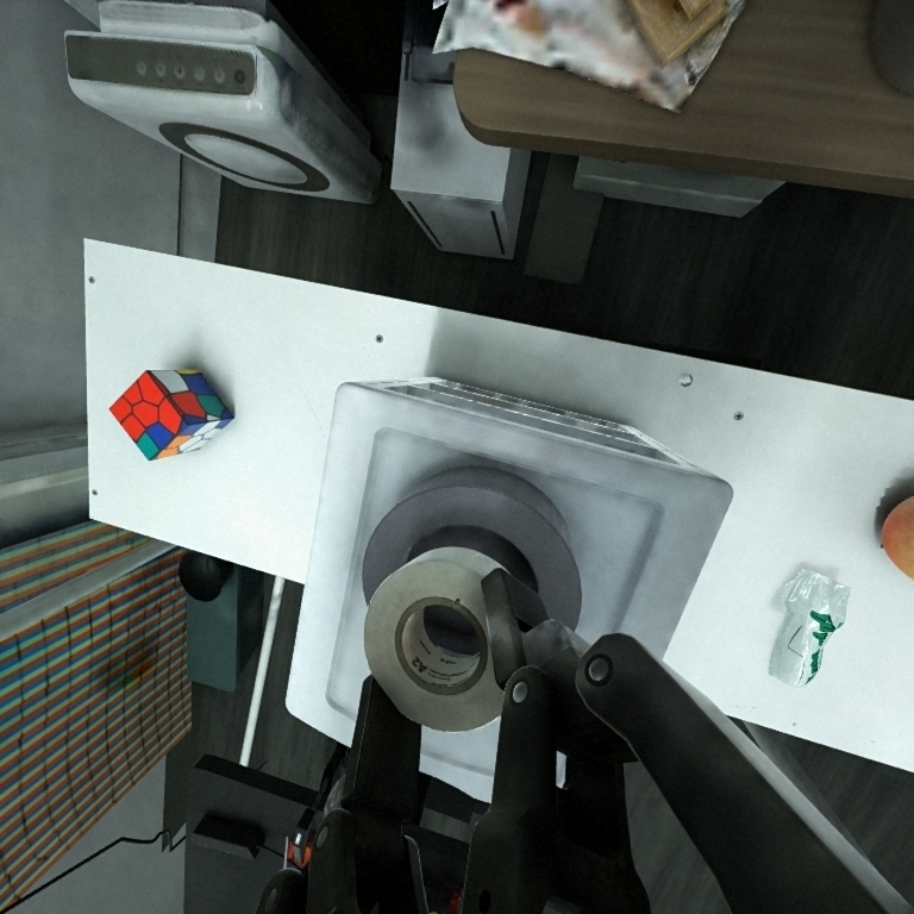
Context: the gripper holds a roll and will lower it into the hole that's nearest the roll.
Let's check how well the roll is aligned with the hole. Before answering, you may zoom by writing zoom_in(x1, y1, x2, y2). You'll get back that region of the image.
zoom_in(320, 470, 640, 790)
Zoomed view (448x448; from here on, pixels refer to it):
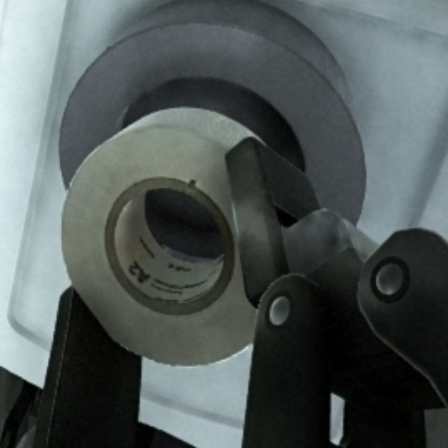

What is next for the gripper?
Swing the roll's rear end 8° right and 10° to the far side, pivoting on its leading end. Then push it straight in.

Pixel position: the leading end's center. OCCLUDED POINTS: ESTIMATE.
(191, 212)

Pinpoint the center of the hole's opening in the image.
(204, 170)

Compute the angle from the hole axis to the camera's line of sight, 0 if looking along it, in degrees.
32°

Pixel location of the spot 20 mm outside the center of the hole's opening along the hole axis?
(191, 211)

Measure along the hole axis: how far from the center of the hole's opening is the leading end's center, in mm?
19 mm

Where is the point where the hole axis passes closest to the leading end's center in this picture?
(192, 208)

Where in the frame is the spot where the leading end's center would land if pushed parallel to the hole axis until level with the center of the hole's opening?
(203, 173)

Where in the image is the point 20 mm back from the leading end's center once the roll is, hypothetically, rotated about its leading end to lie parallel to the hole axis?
(174, 264)
